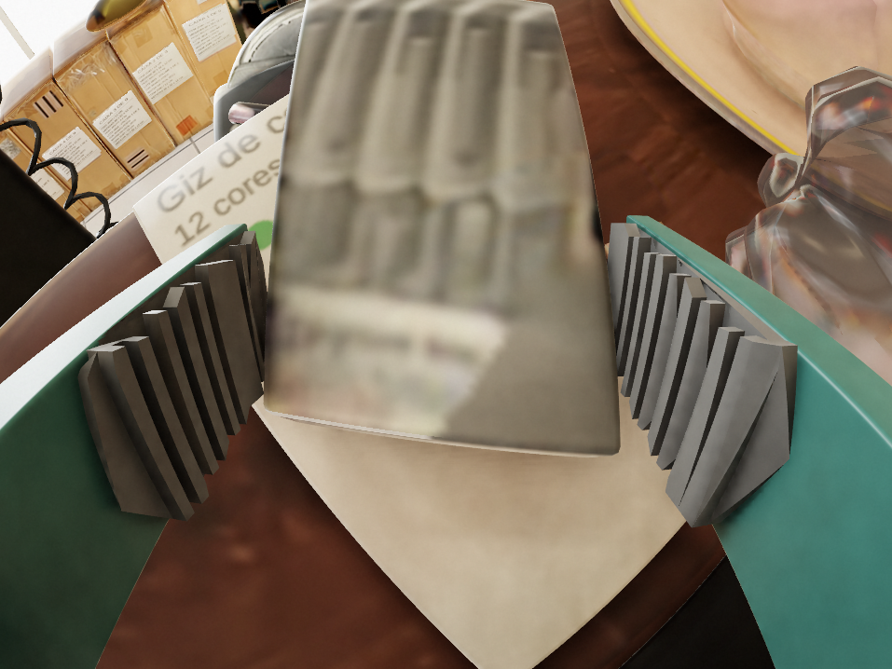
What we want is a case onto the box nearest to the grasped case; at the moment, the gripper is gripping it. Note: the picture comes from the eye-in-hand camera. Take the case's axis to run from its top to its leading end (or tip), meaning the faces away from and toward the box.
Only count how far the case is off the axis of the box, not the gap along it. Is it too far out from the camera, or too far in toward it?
Too far out from the camera, 10.0 mm.
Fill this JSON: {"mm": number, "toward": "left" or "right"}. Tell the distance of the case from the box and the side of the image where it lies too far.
{"mm": 15.1, "toward": "right"}
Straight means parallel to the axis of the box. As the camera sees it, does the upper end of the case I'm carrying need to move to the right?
Yes
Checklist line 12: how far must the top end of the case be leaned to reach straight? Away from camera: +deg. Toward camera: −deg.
11°
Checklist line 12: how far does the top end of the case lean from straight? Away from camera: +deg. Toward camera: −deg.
-11°
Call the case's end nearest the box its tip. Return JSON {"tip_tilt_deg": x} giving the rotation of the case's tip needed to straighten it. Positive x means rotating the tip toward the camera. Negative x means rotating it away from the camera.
{"tip_tilt_deg": 11}
